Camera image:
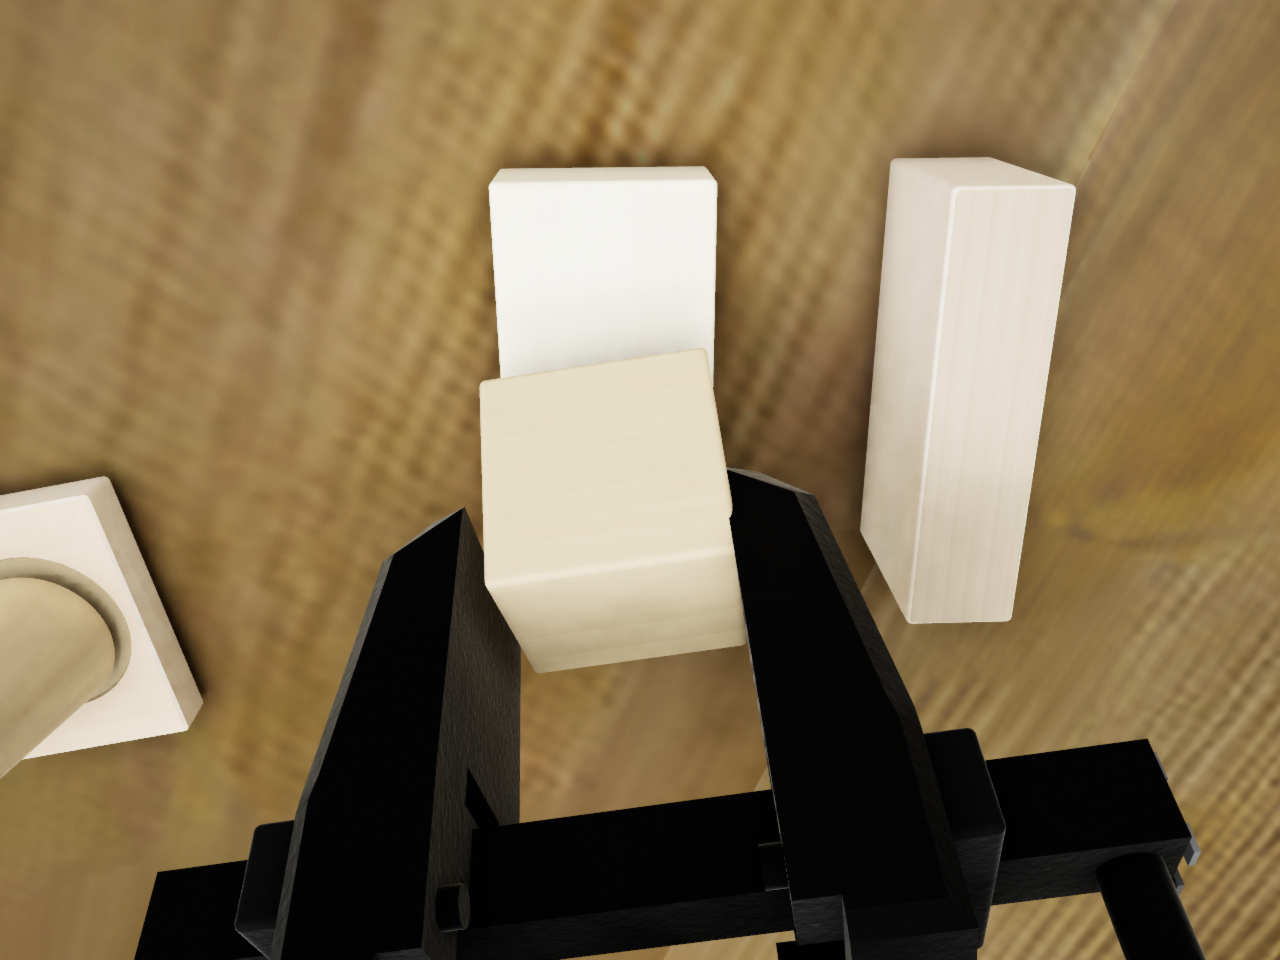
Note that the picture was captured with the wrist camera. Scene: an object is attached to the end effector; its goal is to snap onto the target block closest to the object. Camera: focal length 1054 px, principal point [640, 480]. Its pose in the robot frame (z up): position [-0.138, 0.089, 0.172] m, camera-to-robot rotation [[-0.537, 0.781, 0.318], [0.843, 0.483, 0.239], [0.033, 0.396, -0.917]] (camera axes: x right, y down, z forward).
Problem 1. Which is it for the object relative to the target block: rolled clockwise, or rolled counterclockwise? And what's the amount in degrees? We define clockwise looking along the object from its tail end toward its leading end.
9 deg counterclockwise

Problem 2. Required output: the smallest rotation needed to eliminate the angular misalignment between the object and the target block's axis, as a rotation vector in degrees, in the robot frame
[23, -27, 0]

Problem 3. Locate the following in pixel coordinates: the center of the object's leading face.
[607, 424]

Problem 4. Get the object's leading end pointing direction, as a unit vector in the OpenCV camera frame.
[-0.10, -0.85, 0.51]

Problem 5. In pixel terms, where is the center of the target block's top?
[607, 399]

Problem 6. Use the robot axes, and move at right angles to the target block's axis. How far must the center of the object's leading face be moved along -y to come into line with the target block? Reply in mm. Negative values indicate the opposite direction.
-0.1

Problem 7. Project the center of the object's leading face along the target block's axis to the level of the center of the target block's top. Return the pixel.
[607, 399]

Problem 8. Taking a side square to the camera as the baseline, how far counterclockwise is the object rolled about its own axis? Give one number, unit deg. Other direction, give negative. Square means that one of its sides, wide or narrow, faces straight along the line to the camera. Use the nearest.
5

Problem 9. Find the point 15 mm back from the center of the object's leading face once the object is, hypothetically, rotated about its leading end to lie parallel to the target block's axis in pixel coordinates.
[608, 468]

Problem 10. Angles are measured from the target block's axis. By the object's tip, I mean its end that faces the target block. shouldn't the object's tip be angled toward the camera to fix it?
no

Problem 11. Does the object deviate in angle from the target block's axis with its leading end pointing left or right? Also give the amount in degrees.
4 deg left

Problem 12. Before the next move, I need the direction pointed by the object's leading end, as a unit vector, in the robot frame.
[-0.45, -0.37, -0.81]

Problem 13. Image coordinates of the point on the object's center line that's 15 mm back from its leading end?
[617, 523]

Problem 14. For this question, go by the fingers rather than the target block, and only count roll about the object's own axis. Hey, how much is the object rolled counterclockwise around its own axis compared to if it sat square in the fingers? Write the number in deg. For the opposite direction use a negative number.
-1
